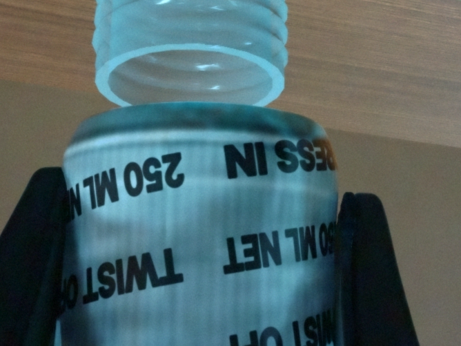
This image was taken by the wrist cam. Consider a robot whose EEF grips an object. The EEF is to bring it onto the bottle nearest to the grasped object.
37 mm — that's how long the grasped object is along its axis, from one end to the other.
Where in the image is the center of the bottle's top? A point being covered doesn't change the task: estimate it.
(191, 85)
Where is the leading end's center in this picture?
(203, 131)
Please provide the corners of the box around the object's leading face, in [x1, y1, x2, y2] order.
[73, 98, 329, 155]
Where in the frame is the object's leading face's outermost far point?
(202, 155)
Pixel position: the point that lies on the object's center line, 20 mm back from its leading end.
(198, 298)
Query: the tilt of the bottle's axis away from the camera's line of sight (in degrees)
66 deg
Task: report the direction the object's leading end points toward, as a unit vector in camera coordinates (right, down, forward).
[0.00, -0.96, 0.28]
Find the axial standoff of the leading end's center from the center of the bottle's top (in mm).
6 mm
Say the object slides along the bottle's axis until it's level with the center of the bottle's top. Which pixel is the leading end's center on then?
(203, 86)
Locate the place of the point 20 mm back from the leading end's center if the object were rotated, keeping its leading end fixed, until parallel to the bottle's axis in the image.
(201, 296)
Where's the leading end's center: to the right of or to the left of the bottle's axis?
right
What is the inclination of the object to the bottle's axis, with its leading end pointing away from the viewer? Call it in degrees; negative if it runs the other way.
-8
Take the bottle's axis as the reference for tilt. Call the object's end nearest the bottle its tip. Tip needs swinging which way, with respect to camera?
Away from the camera.
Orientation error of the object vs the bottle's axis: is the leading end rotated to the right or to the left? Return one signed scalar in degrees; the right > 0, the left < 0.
1
